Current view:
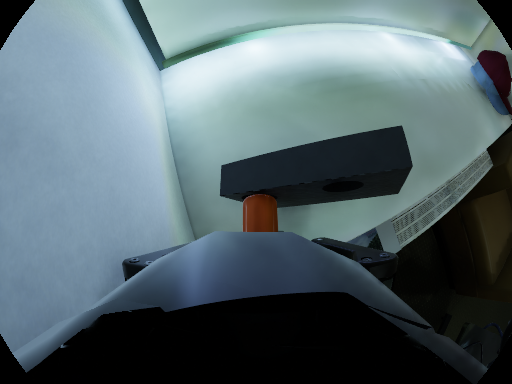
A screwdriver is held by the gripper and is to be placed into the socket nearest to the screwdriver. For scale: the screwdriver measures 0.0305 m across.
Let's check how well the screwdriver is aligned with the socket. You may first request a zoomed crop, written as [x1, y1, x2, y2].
[200, 150, 300, 250]
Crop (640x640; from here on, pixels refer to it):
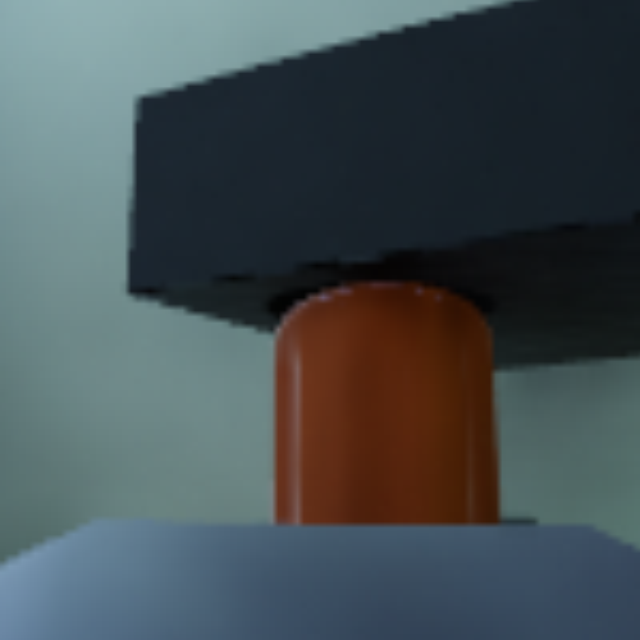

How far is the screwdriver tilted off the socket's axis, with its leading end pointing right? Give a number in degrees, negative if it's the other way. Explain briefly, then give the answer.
Leading end at [382, 315]
20 mm back along its center line: [385, 451]
If it were straight, that would be at [382, 456]
The difference has a component of 2.8 px right
At about 7.29 px/mm, that's 2.8 / 7.29 = 0.4 mm
Its back end leans asin(0.4 / 20) = 1° that way, so its leading end points left
=> -1

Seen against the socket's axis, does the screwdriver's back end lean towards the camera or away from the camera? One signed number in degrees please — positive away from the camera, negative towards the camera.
-11
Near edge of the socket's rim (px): [380, 282]
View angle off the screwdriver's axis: 67°
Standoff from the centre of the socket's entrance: 3.3 mm
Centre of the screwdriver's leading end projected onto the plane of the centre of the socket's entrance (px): [382, 291]
